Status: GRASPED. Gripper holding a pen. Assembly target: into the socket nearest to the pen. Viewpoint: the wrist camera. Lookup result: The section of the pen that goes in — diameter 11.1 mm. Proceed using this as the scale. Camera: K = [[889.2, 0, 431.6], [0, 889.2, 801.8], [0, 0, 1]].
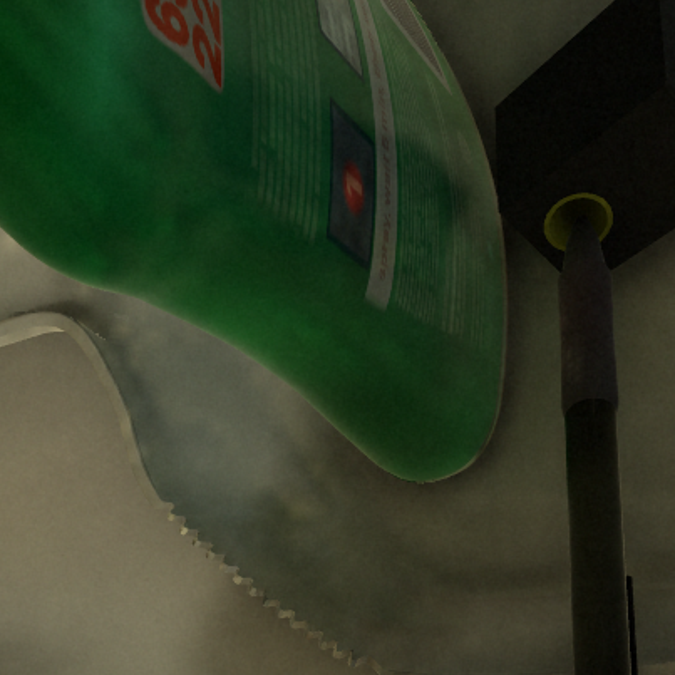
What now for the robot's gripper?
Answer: Tilt the pen's rear end 2° away from the viewer, pivoting on its leading end. Shift the pen 0.7 mm to the left and 2.4 mm away from the viewer. Then guide it straight in.

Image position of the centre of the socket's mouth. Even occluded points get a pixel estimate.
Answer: (578, 223)

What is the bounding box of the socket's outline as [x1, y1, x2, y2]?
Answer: [549, 198, 607, 247]

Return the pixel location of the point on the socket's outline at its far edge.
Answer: (579, 247)

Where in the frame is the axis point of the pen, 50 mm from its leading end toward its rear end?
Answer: (591, 424)

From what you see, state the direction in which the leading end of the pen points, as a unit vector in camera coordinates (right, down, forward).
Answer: [0.01, -0.97, 0.26]

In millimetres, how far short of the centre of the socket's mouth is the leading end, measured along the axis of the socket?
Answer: 1.8 mm

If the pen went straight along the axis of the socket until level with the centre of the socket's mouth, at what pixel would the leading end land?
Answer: (581, 213)

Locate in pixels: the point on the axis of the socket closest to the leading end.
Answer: (578, 230)

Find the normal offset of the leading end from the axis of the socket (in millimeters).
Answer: 2.5 mm
